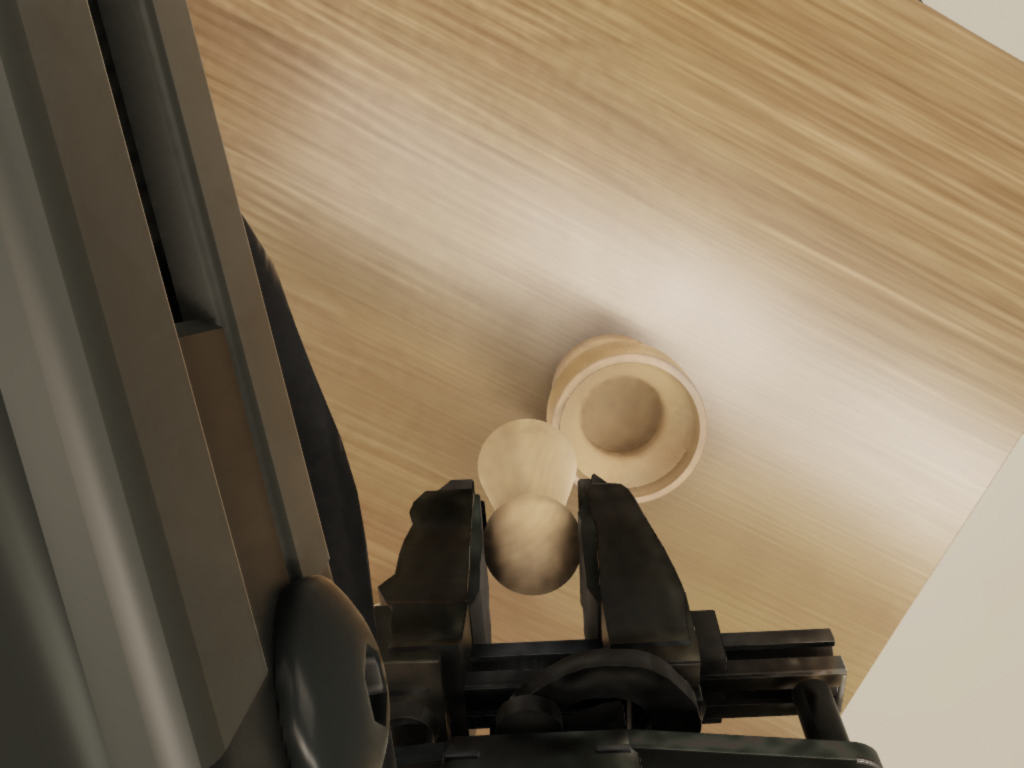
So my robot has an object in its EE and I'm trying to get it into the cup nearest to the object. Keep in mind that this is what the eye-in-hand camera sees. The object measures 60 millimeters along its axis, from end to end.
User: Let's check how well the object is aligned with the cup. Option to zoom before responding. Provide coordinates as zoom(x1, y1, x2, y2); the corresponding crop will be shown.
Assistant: zoom(200, 180, 700, 680)
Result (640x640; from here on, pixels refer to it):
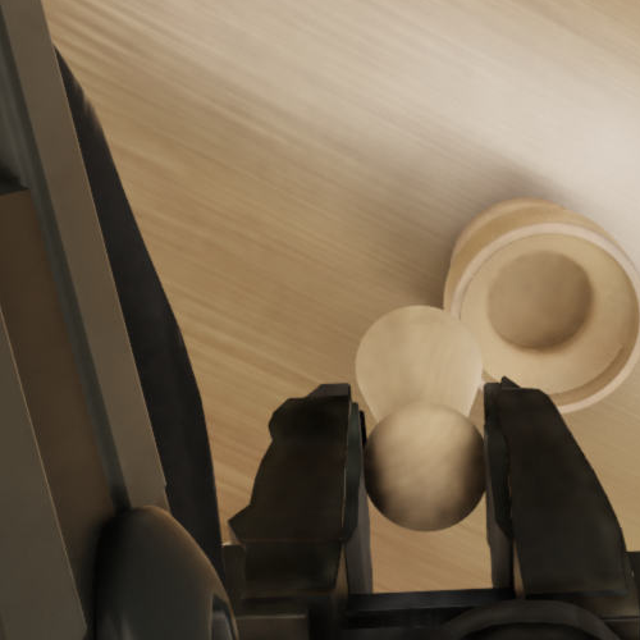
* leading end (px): (418, 366)
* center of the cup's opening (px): (549, 321)
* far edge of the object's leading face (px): (434, 423)
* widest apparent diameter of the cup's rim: 180 px
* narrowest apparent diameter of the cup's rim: 171 px
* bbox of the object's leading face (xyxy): [355, 305, 482, 425]
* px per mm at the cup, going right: 4.2
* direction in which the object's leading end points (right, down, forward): [-0.01, -0.23, 0.97]
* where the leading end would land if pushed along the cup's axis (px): (415, 305)

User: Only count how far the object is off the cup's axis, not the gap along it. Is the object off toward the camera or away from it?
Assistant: toward

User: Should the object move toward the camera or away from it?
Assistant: away

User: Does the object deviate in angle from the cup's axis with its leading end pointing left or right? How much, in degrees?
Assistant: 0°

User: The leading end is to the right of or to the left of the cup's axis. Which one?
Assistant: left

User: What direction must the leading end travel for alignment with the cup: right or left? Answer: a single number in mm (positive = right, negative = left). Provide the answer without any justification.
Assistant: 30

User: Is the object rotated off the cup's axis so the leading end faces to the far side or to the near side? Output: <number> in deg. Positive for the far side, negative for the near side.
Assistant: -1
